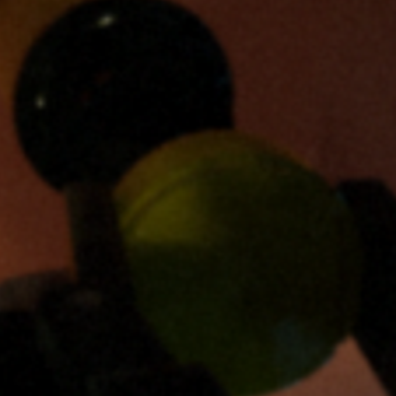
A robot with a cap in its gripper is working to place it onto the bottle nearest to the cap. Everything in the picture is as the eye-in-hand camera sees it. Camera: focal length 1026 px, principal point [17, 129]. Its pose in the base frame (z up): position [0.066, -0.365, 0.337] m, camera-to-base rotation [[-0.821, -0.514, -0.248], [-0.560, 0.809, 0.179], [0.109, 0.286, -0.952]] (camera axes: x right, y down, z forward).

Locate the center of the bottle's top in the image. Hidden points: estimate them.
[154, 142]
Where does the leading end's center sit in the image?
[217, 243]
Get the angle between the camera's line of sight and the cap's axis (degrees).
28.0 degrees
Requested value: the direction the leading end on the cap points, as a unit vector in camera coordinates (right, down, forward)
[-0.02, -0.33, 0.95]
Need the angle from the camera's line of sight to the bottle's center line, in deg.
22.2 degrees
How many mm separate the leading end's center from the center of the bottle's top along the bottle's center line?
34.8 mm
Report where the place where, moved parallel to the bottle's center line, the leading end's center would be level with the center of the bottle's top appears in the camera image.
[165, 174]
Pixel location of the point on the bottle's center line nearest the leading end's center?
[204, 205]
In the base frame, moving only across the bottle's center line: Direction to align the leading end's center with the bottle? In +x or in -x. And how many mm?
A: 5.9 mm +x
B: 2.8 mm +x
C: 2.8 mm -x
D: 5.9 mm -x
A
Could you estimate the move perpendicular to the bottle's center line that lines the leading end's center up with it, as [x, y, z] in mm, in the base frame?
[5.9, -4.2, 0.0]
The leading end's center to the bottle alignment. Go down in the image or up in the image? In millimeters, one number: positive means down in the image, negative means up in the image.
-6.8
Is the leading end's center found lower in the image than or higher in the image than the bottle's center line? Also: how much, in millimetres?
lower, 6.8 mm
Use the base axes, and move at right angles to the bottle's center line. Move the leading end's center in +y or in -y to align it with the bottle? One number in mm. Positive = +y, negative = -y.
-4.2
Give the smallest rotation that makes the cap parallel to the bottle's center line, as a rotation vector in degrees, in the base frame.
[5, -3, 0]
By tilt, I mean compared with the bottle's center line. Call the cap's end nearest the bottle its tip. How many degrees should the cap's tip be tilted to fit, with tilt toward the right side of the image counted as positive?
-5.0°
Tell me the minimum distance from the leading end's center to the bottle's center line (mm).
7.2 mm
